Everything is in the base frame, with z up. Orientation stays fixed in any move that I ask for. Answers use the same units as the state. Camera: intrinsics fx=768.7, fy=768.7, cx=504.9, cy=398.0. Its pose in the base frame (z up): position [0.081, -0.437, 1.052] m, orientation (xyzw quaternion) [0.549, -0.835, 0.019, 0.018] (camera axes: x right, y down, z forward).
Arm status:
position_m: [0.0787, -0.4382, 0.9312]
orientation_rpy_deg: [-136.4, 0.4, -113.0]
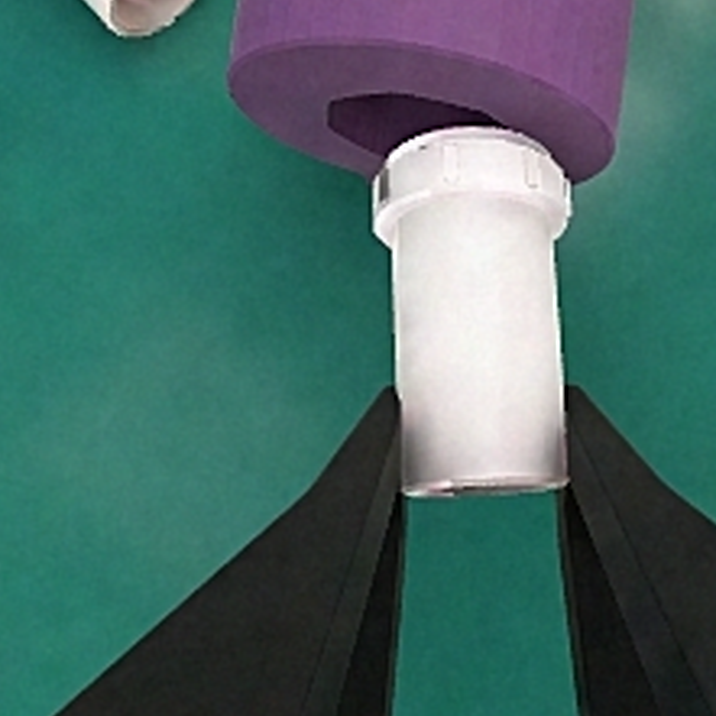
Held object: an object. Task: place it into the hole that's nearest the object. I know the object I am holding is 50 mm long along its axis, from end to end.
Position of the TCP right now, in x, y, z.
[0.0787, -0.4382, 0.9312]
